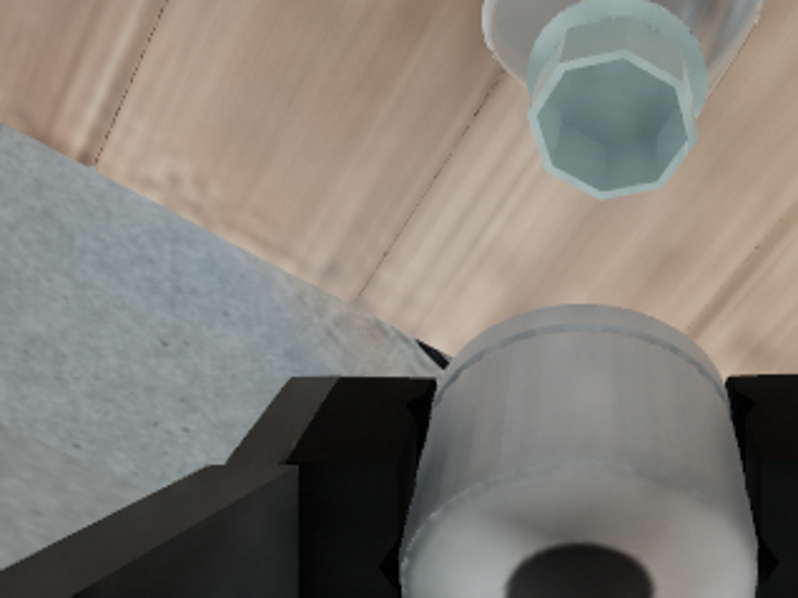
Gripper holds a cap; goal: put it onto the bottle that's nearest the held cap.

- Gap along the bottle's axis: 41.1 mm
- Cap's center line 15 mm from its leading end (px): (579, 564)
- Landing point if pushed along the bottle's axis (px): (603, 194)
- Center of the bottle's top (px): (612, 128)
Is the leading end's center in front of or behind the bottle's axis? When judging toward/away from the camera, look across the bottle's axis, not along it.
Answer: Behind
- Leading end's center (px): (581, 417)
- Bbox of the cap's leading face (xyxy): [433, 301, 728, 518]
